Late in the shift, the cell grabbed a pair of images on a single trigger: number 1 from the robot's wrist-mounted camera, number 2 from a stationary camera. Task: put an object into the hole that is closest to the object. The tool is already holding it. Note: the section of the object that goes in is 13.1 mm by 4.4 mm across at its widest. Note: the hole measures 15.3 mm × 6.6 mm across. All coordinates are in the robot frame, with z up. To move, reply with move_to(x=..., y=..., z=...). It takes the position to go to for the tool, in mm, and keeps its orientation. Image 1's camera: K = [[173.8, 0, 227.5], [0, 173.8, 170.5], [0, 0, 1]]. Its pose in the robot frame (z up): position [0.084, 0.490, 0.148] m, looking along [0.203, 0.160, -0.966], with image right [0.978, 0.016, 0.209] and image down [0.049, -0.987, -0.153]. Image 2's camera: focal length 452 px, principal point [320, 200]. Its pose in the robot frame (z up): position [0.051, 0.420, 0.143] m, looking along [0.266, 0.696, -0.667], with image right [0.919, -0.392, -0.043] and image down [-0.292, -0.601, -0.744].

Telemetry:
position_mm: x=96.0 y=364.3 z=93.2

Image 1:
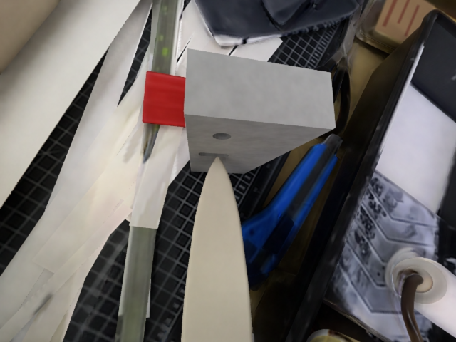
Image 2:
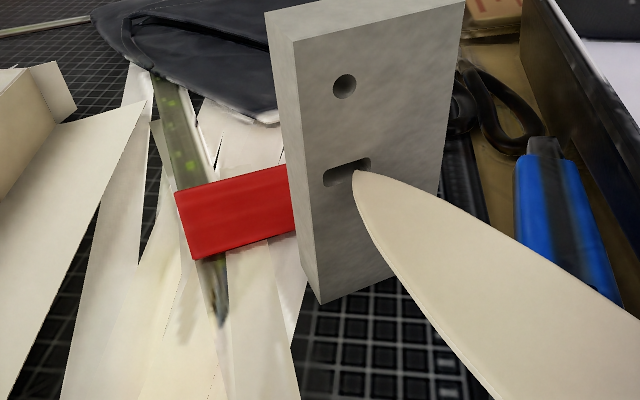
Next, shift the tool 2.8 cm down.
move_to(x=96.0, y=364.3, z=65.2)
